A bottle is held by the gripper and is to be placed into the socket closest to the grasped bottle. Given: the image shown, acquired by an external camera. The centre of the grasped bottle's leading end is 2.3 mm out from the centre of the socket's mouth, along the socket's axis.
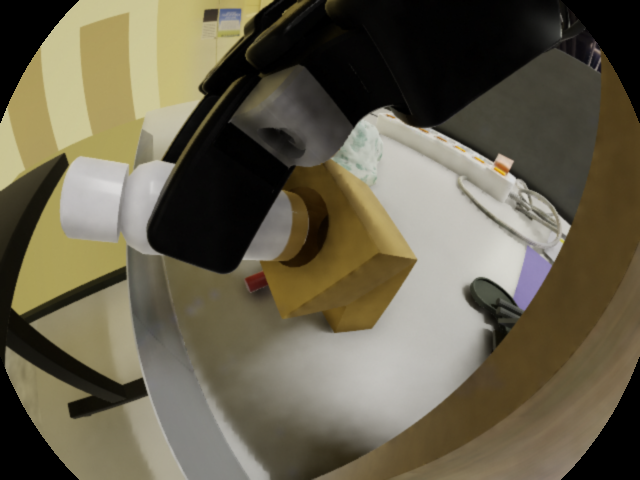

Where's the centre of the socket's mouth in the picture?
x=294, y=226
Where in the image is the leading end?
x=289, y=227
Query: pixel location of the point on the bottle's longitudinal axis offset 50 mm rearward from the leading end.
x=119, y=203
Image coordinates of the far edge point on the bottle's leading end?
x=272, y=222
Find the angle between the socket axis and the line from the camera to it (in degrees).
44°
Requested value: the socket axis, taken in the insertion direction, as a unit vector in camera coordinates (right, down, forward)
[0.59, 0.11, 0.80]
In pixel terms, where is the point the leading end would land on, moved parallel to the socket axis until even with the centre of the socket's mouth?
x=294, y=228
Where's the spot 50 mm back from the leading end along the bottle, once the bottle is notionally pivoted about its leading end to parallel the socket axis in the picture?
x=122, y=191
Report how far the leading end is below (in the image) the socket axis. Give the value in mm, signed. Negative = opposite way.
0.7
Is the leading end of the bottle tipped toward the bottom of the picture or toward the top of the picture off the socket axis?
Up
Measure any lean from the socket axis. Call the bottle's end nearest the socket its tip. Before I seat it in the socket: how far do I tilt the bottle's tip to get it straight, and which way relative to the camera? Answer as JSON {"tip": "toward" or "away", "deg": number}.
{"tip": "away", "deg": 7}
